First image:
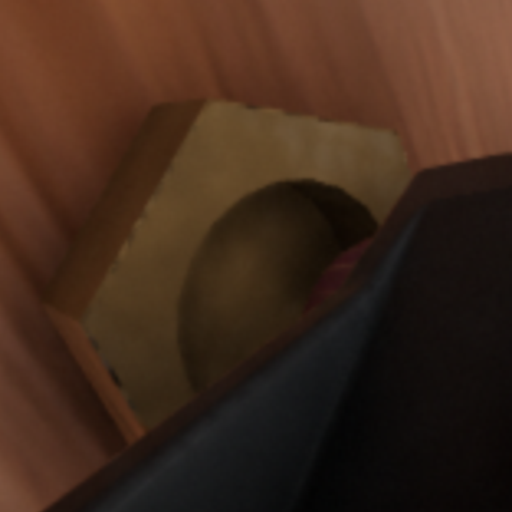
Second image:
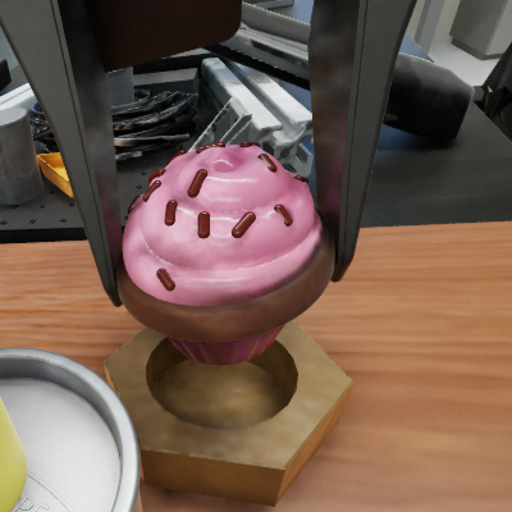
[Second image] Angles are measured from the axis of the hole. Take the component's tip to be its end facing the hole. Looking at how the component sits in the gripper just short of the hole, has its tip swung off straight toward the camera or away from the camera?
Its tip has swung 5° away from the camera.
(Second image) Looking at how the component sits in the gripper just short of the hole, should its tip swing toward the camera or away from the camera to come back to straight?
Its tip should swing 5° toward the camera.
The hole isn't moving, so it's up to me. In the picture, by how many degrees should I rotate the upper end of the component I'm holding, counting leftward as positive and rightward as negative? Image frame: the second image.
-6°
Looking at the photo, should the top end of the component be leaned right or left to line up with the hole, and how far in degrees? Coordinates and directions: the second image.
Right, 6°
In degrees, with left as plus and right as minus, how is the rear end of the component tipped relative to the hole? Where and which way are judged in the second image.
+6°
